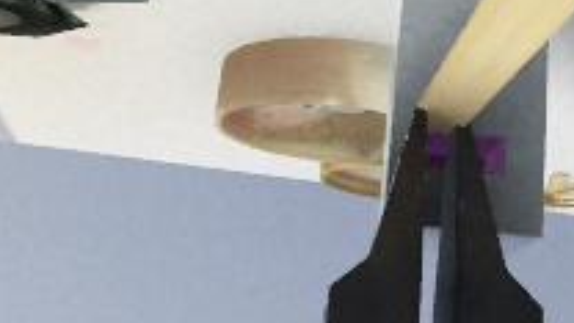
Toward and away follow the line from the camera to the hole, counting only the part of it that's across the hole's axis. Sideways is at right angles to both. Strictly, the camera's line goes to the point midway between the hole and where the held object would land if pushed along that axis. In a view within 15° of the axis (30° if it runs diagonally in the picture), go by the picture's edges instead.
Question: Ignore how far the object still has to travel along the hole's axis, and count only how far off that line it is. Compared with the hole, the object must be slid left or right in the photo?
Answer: Right
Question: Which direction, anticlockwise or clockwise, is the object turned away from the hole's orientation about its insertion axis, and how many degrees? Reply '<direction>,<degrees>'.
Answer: clockwise,22
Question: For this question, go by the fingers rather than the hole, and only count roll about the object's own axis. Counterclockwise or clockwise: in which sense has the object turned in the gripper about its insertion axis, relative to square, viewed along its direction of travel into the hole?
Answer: Clockwise
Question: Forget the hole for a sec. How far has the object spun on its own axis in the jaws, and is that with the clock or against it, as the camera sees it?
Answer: 21 degrees with the clock
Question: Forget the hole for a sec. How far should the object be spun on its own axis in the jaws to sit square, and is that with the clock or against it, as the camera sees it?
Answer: 21 degrees against the clock
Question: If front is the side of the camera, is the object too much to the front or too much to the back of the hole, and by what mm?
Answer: Too much to the back, 1.0 mm.
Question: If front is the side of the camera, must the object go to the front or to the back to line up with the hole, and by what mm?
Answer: To the front, 1.0 mm.
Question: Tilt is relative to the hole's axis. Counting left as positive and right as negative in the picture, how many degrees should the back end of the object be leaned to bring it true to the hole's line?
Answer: 4°
